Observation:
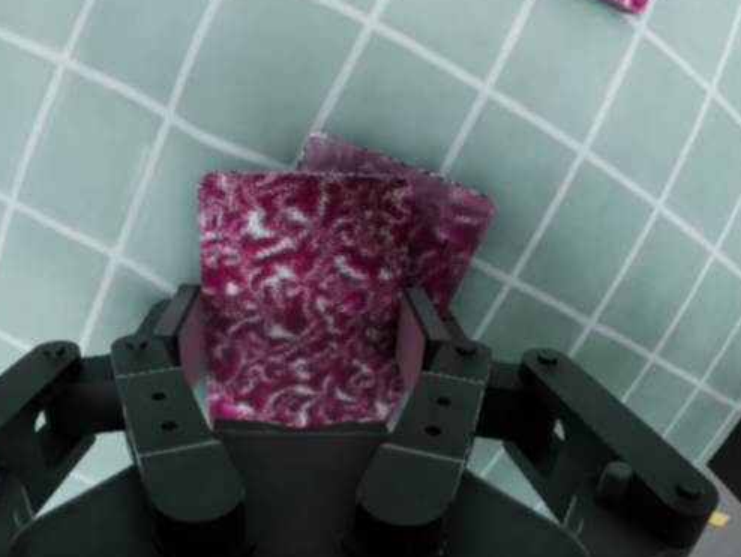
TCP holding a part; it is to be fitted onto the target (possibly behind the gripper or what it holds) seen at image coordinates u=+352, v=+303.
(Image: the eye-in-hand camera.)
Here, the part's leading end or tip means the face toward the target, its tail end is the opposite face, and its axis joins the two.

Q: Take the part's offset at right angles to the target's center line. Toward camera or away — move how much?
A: 1.1 mm toward the camera.
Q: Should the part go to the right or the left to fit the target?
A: It should go to the right.
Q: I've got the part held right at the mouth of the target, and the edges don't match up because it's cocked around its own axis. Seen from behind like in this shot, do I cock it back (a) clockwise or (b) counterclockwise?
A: a
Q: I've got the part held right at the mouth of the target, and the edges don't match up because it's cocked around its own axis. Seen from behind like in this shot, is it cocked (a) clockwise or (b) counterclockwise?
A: b
